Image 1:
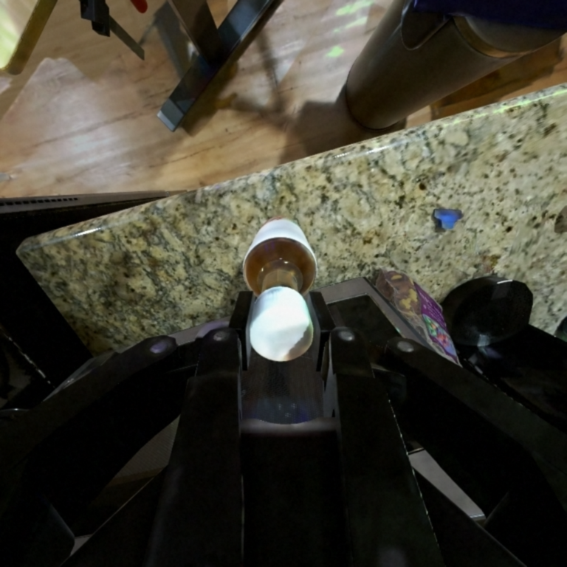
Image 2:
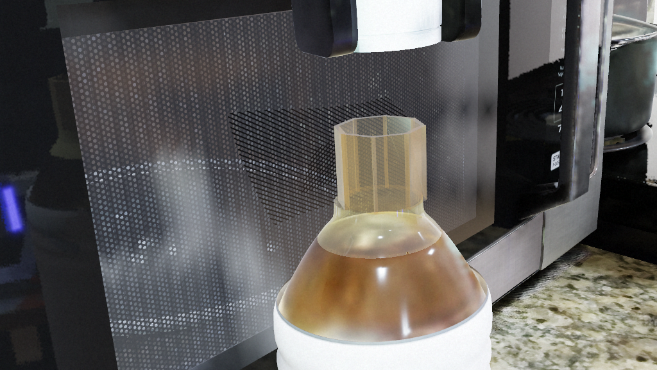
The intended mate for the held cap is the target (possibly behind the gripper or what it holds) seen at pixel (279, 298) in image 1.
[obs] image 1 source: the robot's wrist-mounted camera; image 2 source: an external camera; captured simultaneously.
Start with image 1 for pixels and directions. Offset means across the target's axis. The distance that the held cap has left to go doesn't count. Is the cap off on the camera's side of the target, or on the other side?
the camera's side
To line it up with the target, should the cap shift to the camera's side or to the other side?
the other side
